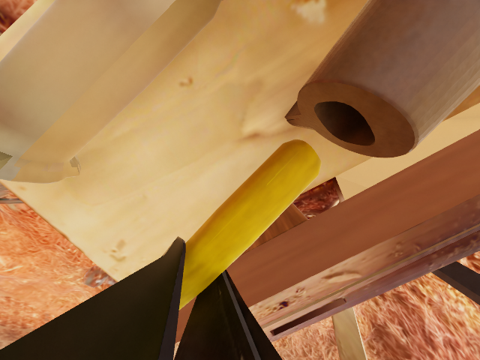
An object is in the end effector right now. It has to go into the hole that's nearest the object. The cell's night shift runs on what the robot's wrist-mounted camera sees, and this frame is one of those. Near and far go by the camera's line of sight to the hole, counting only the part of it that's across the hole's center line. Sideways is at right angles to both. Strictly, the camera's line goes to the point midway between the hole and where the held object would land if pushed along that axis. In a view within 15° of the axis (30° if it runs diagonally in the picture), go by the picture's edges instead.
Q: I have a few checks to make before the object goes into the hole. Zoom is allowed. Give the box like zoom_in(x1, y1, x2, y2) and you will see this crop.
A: zoom_in(180, 20, 460, 300)
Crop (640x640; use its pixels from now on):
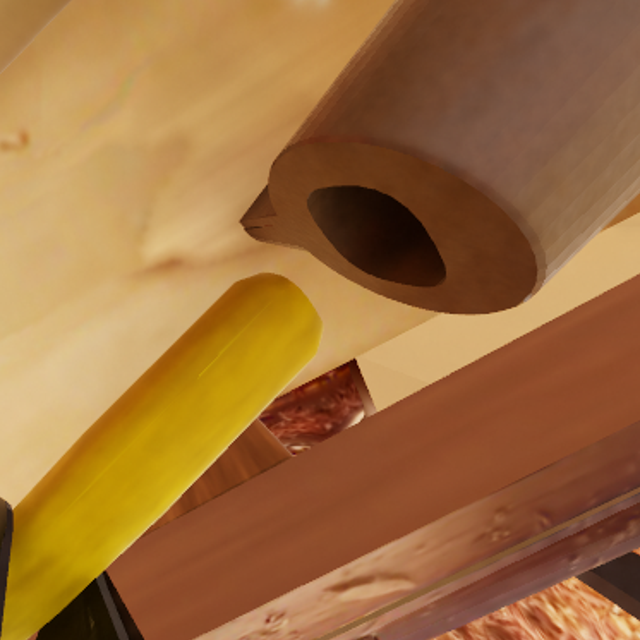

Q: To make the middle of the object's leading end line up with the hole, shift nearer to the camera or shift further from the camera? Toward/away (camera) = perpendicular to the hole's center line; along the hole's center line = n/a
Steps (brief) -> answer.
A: Leading end at [293, 299], hole at [371, 240]
Gap along the axis ≈ 12.9 mm
Pushed straight in, it lands at [337, 248]
Its miss has a component of 24.8 px further from the camera
Scale that way ≈ 2.48 px/mm
Offset = 24.8 / 2.48 = 10.0 mm
Answer: Nearer

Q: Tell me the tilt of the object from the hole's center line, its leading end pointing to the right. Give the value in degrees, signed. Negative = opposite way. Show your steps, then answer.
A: Leading end at [293, 299]
50 mm back along its center line: [134, 461]
If it were straight, that would be at [152, 465]
The difference has a component of 15.4 px to the left
At about 4.32 px/mm, that's 15.4 / 4.32 = 3.6 mm
Its tail end leans asin(3.6 / 50) = 4° that way, so its leading end points to the right
Answer: +4

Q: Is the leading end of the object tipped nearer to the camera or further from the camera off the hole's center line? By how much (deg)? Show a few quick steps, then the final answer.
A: Leading end at [293, 299]
50 mm back along its center line: [134, 461]
If it were straight, that would be at [152, 465]
The difference has a component of 12.8 px nearer to the camera
At about 1.76 px/mm, that's 12.8 / 1.76 = 7.3 mm
Its tail end leans asin(7.3 / 50) = 8° that way, so its leading end points further from the camera
Answer: Further, 8 degrees
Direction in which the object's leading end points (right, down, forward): [0.69, -0.72, -0.08]
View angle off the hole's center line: 66 degrees
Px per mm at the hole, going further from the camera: 3.0
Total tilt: 9 degrees
